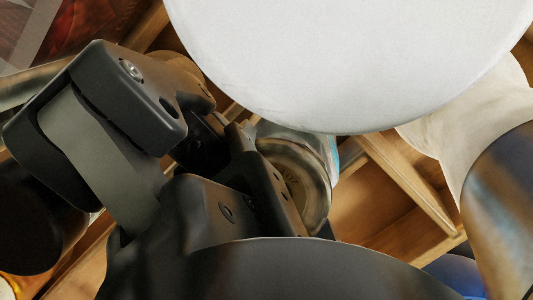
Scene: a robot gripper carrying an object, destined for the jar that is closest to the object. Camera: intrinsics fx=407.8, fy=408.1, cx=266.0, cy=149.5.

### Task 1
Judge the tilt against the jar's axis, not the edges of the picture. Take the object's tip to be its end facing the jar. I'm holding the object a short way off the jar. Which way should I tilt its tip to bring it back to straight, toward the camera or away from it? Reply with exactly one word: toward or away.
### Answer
toward
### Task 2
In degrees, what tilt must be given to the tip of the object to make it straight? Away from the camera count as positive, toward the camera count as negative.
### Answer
-4°
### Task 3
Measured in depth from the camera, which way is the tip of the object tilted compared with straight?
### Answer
Away from the camera
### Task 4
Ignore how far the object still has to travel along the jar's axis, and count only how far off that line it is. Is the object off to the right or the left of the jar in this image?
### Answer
The left
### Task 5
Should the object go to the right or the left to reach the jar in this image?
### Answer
The right
